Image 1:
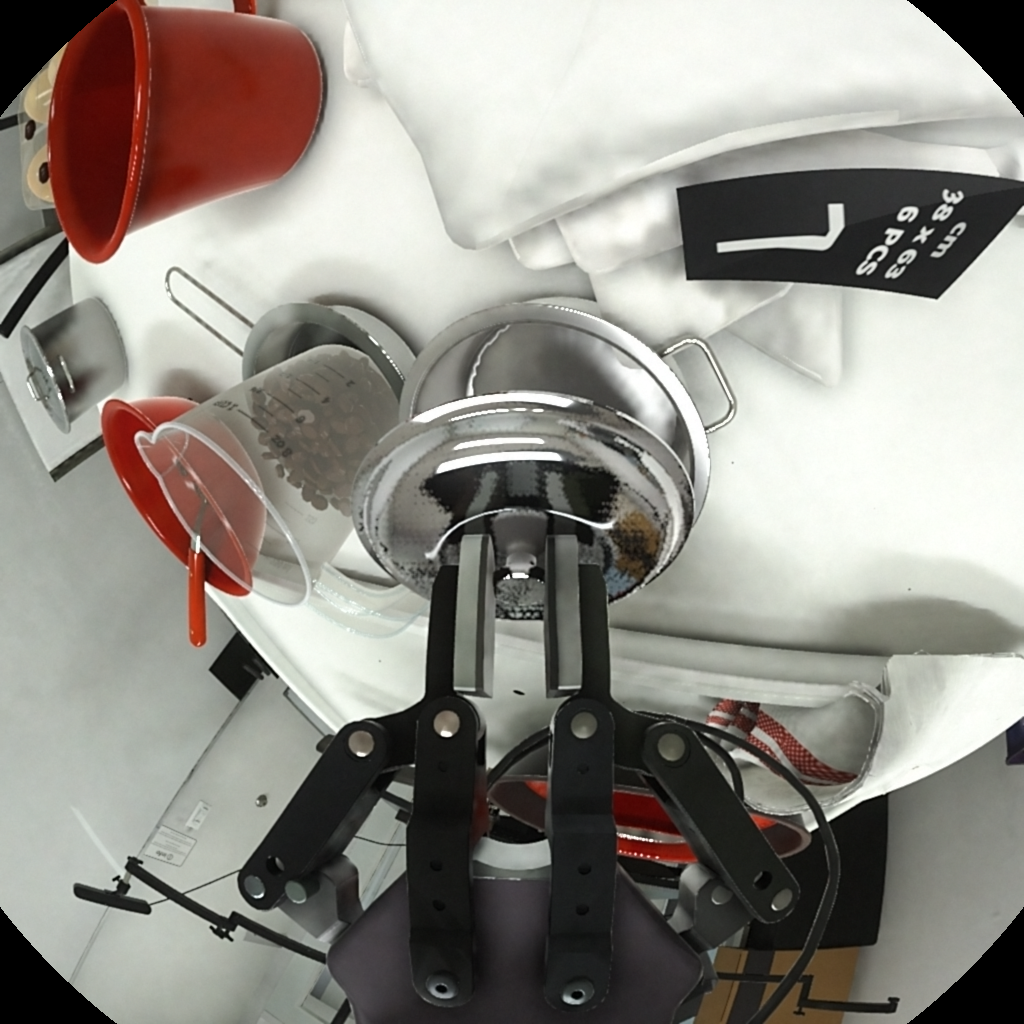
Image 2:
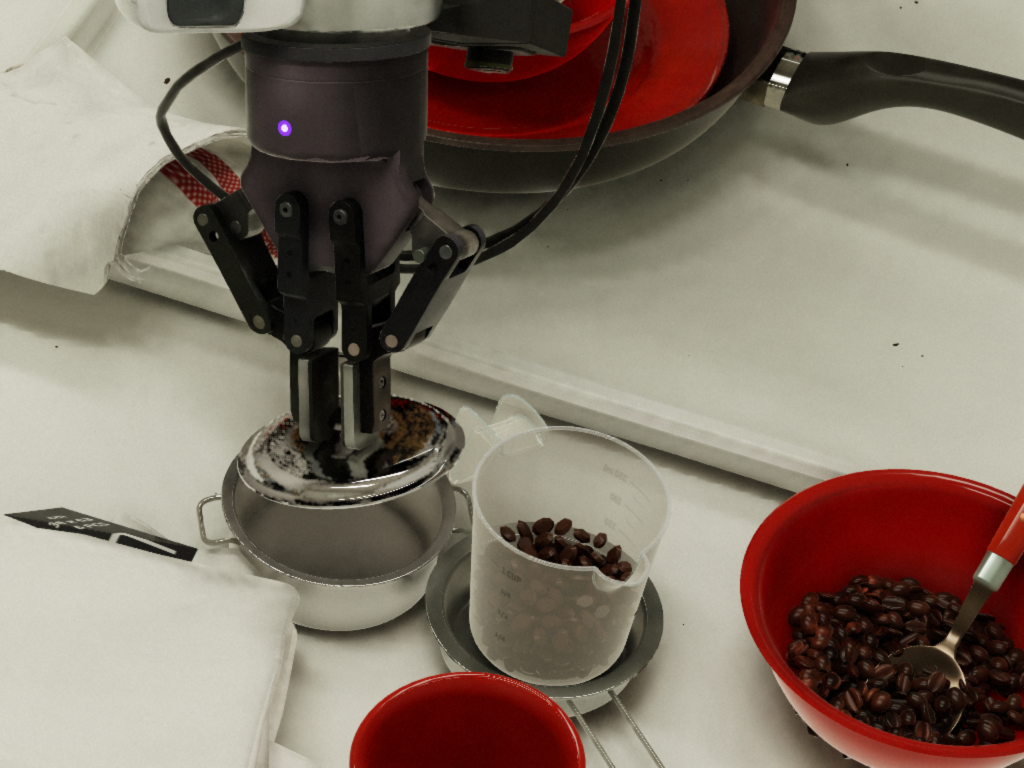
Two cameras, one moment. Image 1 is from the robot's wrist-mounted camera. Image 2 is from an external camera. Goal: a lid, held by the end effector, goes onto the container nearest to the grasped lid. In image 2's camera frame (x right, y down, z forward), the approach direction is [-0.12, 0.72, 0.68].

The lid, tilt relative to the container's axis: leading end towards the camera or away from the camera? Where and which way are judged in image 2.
Towards
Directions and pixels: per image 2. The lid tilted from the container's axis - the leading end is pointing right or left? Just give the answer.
Right
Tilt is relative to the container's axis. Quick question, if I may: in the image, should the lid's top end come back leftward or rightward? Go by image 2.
It should come back 13.1° rightward.
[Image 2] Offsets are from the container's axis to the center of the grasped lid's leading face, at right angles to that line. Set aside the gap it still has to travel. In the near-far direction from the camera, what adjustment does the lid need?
Move it nearer the camera.
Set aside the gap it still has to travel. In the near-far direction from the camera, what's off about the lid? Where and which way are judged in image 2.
It's too far from the camera.
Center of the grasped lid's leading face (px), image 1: (521, 535)
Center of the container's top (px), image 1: (541, 467)
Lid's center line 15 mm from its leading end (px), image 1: (521, 580)
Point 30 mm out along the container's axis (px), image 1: (505, 532)
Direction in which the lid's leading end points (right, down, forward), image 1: [0.03, -0.76, 0.65]
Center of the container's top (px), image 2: (339, 500)
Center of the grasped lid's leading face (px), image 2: (351, 452)
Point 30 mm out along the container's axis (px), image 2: (345, 450)
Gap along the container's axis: 20.8 mm
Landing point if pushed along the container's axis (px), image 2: (347, 487)
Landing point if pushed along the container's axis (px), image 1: (543, 491)
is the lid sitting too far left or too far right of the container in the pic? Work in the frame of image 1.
too far right
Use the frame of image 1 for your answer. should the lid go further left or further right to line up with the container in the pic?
further left
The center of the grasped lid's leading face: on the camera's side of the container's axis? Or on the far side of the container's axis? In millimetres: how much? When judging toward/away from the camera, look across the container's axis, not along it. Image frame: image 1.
Far side, 8.1 mm
